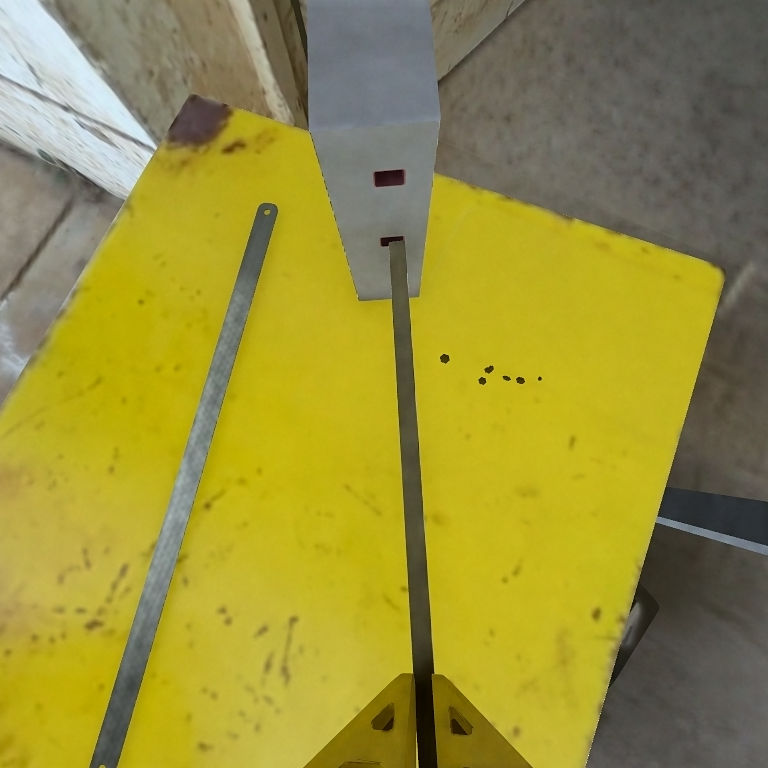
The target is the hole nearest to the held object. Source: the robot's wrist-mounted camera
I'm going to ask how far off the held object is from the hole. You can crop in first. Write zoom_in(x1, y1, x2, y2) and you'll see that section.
zoom_in(330, 180, 480, 330)
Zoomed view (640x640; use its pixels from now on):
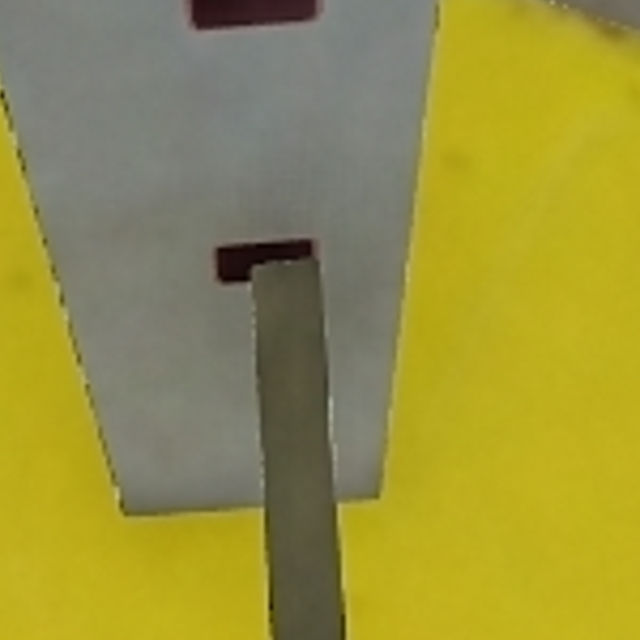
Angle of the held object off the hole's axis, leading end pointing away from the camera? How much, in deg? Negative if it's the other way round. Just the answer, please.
+1
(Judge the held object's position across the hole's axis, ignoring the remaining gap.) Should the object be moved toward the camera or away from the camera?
away from the camera
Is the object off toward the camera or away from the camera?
toward the camera
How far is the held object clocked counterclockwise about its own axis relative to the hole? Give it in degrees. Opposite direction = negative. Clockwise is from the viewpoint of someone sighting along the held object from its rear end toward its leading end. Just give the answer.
+5
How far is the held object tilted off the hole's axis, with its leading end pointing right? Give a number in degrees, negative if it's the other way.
0
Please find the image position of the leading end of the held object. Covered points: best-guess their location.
(285, 268)
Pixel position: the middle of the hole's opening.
(265, 262)
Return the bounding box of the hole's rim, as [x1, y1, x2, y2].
[215, 239, 314, 284]
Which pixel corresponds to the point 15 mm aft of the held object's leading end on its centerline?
(295, 424)
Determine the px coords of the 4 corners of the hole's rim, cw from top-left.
(215, 246), (314, 239), (314, 277), (218, 284)
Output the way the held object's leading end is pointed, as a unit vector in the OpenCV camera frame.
[-0.05, -0.98, 0.20]
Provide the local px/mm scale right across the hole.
10.4
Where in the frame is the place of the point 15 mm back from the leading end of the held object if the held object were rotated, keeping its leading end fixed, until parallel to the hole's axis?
(296, 425)
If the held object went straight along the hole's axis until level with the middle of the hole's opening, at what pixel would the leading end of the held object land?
(281, 196)
